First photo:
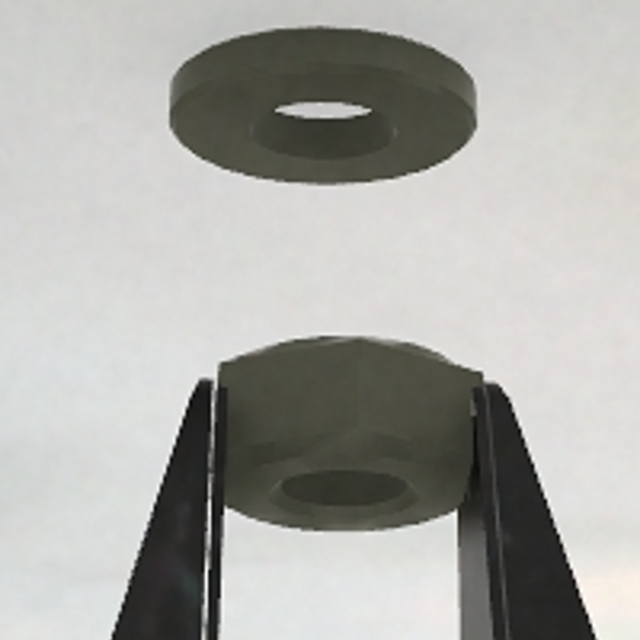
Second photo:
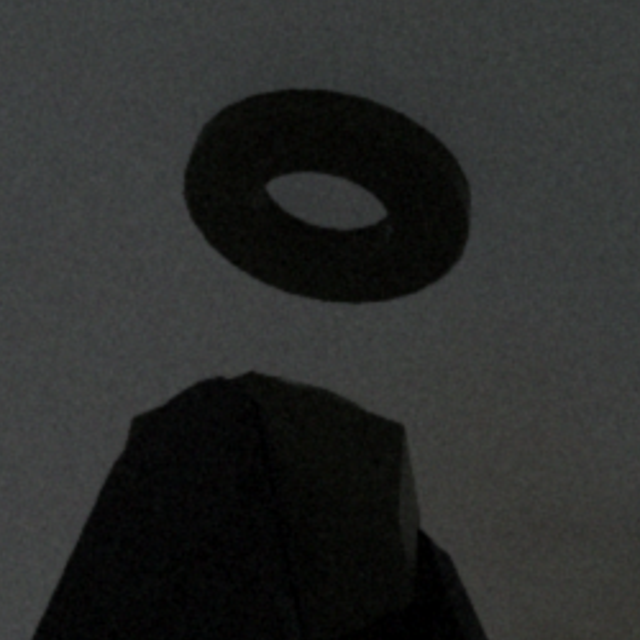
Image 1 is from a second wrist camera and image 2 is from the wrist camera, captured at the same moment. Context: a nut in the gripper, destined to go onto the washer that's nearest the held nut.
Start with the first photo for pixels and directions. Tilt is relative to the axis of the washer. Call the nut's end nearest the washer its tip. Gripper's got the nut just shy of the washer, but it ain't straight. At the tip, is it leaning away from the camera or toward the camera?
Away

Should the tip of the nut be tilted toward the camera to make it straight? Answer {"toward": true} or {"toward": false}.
{"toward": true}

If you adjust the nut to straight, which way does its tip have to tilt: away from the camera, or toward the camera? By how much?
Toward the camera, 5 degrees

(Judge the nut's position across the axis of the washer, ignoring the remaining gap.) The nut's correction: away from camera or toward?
Toward the camera.

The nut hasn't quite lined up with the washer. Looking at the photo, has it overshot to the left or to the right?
It has overshot to the right.

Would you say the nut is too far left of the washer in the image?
No

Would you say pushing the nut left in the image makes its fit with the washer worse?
No
